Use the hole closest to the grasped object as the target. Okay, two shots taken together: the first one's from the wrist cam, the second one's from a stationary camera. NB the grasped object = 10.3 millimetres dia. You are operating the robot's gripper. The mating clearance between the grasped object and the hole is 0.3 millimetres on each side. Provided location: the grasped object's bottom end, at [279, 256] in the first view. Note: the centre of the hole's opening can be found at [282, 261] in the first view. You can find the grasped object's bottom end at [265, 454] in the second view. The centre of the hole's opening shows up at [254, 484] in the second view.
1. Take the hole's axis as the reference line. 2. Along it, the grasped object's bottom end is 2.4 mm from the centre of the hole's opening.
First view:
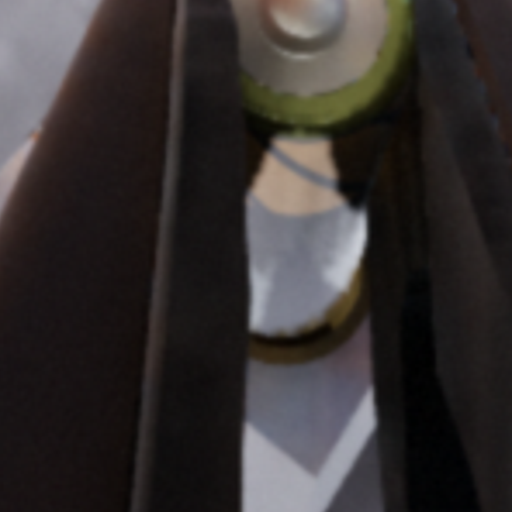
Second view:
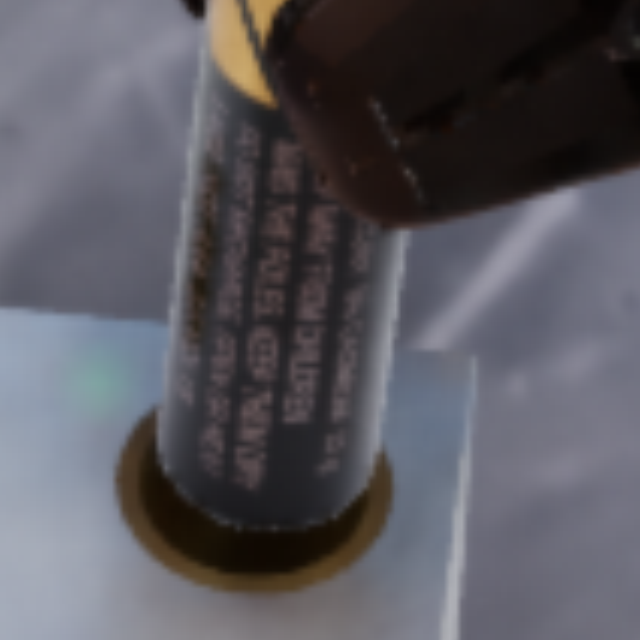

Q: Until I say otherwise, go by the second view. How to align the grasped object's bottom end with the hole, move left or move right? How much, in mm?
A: 0 mm
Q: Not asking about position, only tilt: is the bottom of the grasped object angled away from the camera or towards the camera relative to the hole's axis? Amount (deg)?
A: Towards, 0.8°
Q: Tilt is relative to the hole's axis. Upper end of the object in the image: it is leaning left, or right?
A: right
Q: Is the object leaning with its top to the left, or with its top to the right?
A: Top to the right
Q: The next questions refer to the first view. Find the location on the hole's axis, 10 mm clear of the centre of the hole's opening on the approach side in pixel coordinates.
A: [288, 216]
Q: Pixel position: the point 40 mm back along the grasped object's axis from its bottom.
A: [300, 39]
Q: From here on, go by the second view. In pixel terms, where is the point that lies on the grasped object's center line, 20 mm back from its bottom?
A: [300, 179]
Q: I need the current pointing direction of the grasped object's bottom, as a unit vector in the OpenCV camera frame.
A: [-0.07, 0.64, 0.77]
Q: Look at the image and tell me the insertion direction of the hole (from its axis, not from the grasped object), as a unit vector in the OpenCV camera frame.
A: [-0.03, 0.63, 0.78]
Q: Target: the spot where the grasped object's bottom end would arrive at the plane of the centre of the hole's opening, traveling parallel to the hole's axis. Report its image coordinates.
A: [263, 486]
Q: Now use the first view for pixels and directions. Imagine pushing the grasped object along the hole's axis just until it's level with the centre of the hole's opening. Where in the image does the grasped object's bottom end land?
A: [278, 266]
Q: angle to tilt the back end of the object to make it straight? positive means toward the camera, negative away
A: -2.6°
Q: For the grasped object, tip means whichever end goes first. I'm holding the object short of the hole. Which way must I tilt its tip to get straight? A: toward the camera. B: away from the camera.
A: A
